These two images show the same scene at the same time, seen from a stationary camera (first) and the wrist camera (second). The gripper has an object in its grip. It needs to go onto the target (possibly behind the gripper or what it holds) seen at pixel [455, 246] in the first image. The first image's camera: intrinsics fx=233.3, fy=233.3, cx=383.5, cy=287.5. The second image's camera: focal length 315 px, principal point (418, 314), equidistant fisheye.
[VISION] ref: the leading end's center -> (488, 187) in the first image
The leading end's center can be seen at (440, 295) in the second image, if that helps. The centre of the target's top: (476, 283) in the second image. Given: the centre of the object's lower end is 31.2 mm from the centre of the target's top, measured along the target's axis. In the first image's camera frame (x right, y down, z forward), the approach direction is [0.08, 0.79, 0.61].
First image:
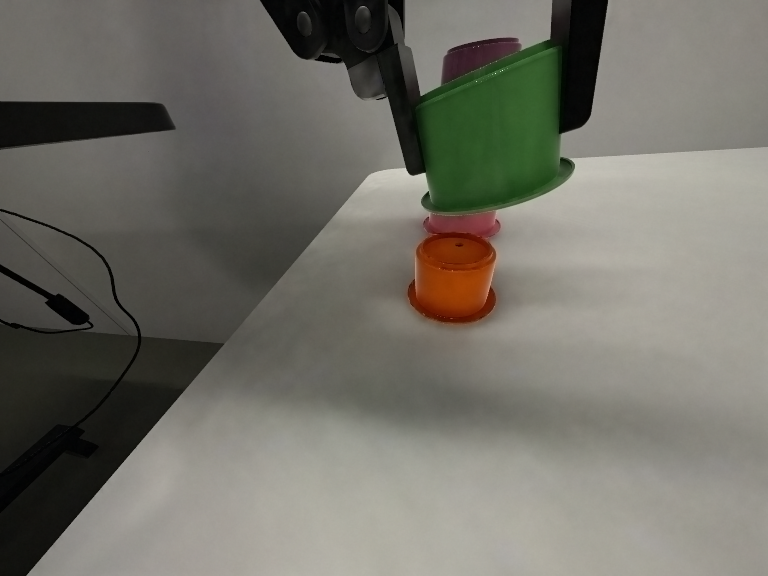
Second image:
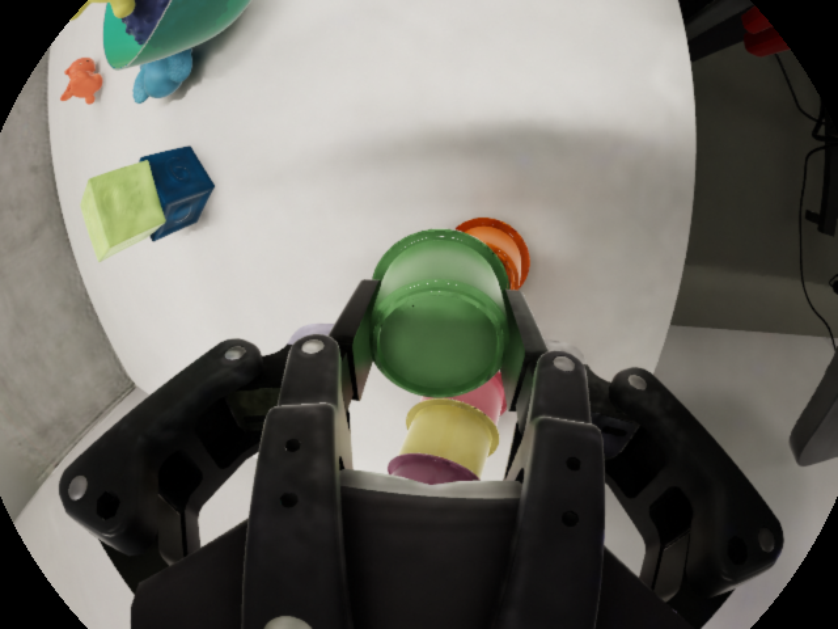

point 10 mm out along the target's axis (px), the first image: (457, 228)
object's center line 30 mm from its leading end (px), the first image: (480, 98)
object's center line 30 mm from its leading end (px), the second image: (438, 338)
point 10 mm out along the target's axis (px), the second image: (473, 292)
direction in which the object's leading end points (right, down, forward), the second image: [0.08, -0.50, 0.86]
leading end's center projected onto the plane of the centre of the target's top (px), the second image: (457, 266)
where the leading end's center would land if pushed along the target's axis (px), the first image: (476, 254)

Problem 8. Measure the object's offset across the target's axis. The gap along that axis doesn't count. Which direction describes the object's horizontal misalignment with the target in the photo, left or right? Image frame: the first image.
Right

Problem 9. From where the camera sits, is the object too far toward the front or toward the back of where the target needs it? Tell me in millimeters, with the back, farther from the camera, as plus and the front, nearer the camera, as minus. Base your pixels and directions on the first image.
-6.5 mm
